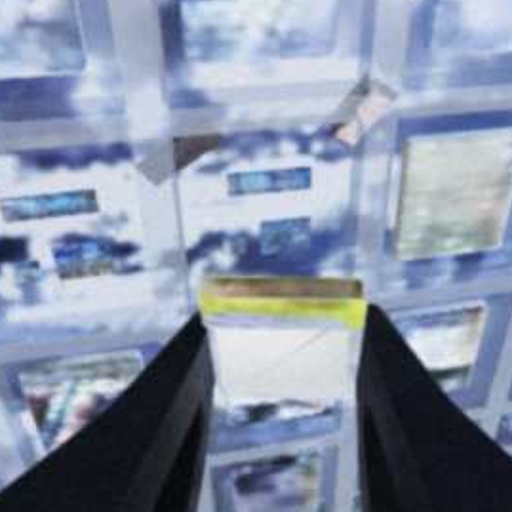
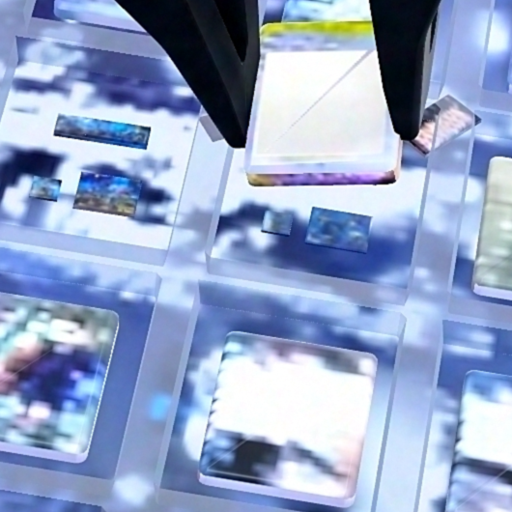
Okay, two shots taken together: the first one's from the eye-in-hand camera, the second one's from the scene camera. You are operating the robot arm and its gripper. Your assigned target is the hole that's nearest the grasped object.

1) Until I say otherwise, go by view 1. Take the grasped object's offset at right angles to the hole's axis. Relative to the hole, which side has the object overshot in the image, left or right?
Left
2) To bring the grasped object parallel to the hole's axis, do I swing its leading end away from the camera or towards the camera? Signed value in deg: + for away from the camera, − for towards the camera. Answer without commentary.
8
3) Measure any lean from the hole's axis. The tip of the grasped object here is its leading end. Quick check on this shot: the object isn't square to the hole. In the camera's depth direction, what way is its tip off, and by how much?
Toward the camera, 8°
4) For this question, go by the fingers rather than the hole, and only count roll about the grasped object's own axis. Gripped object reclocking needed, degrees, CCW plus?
-3°
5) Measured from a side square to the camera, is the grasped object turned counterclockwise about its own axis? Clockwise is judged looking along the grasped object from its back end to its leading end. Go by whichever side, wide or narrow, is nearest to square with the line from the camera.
Yes
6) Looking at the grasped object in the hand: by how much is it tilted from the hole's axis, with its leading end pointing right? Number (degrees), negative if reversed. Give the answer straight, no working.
14
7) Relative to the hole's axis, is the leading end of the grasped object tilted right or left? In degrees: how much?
Right, 14°
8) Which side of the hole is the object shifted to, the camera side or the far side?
The far side, 4.8 mm.
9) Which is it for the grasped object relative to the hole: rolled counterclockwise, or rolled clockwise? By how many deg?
Counterclockwise, 3°
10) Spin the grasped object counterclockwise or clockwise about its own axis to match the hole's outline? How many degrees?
Clockwise, 3°
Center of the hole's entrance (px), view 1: (271, 227)
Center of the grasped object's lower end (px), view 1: (286, 328)
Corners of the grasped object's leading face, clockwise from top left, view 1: (200, 273), (365, 274), (357, 374), (222, 372)
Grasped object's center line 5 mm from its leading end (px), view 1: (285, 355)
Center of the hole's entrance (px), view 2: (325, 178)
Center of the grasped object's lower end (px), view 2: (330, 111)
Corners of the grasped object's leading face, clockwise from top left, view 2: (264, 38), (412, 35), (399, 187), (246, 189)
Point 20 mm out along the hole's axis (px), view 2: (335, 98)
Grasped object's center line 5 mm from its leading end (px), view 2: (326, 93)
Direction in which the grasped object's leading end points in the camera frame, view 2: [0.15, 0.57, 0.81]
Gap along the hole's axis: 0.0216 m
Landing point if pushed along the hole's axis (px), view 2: (319, 197)
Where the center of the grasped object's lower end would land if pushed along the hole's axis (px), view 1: (269, 246)
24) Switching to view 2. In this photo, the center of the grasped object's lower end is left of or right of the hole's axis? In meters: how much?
Left, 0.0006 m
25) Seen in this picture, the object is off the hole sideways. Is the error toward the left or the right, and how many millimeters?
Toward the left, 0.6 mm
